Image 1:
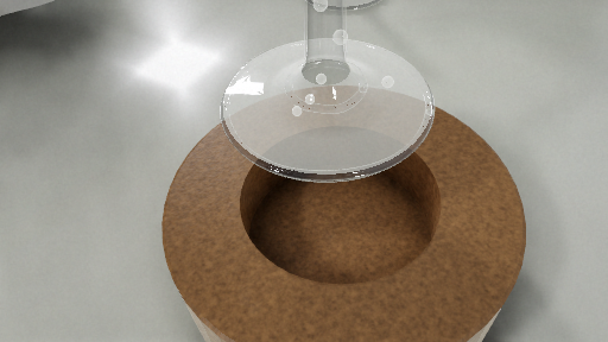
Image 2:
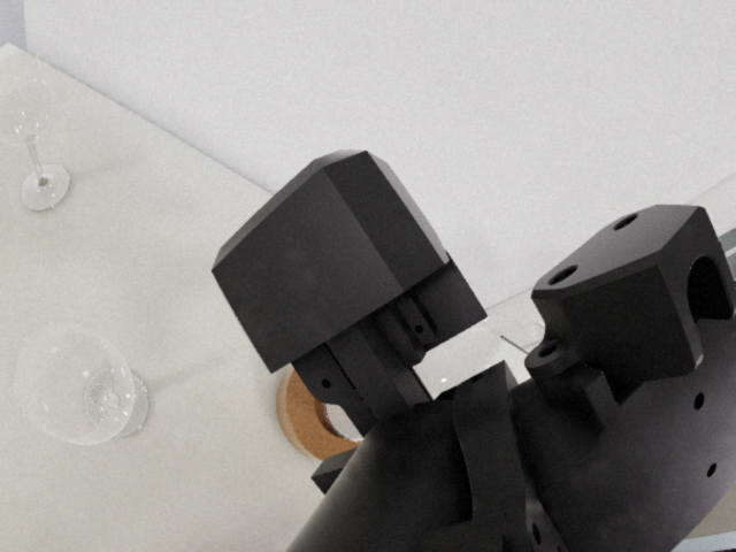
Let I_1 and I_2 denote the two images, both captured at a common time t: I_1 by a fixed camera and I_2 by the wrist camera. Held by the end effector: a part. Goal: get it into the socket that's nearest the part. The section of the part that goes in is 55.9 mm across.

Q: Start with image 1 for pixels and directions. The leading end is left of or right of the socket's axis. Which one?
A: Left

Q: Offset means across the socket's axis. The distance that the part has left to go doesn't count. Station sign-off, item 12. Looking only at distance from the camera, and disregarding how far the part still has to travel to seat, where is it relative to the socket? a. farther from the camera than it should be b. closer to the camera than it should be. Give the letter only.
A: a
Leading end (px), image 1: [326, 104]
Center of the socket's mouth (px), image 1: [338, 193]
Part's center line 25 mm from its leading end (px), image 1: [325, 19]
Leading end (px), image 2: [357, 405]
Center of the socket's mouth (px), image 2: [348, 402]
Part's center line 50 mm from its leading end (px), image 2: [395, 397]
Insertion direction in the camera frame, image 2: [-0.50, 0.39, 0.77]
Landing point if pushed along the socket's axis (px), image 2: [341, 407]
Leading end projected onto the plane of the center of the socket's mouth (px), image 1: [327, 176]

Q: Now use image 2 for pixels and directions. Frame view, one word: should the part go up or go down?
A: up

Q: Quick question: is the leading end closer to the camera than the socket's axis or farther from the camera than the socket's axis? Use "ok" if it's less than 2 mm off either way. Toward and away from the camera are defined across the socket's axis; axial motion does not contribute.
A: Closer

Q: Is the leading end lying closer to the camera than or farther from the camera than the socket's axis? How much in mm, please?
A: Closer, 7.3 mm
